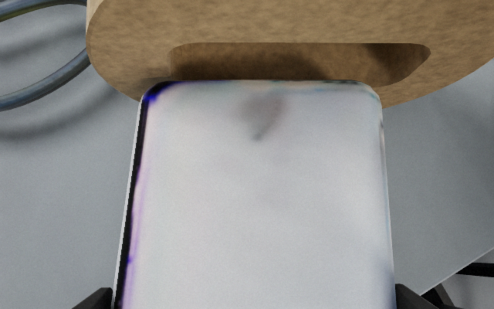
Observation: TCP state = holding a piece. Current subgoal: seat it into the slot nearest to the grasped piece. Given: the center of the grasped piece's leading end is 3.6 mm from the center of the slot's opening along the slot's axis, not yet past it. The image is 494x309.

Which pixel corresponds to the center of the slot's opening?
x=296, y=68
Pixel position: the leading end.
x=260, y=92
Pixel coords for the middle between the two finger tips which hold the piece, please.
x=251, y=303
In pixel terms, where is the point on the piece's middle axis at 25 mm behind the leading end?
x=257, y=166
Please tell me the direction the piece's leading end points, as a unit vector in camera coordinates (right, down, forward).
[0.04, -0.94, 0.34]
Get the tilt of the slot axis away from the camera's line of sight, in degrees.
67
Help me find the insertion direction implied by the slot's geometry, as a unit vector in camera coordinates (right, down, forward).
[-0.04, -0.98, 0.21]
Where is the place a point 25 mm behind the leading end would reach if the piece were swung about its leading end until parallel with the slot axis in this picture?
x=263, y=169
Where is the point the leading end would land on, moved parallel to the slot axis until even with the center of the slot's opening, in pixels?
x=259, y=81
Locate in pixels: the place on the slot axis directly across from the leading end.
x=296, y=80
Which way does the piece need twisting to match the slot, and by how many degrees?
Clockwise, 9°
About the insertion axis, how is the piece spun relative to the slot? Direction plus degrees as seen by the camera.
CCW 9°
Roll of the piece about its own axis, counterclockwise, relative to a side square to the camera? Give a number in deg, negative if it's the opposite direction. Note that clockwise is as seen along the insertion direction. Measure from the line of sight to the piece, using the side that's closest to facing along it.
+4
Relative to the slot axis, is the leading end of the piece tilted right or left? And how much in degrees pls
4 degrees right
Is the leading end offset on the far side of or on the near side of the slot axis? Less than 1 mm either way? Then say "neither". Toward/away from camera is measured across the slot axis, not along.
Far side
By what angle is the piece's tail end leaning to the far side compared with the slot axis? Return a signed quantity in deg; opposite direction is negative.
-8
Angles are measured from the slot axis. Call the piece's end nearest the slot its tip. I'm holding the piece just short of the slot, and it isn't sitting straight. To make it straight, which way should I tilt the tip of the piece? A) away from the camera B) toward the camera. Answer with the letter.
B
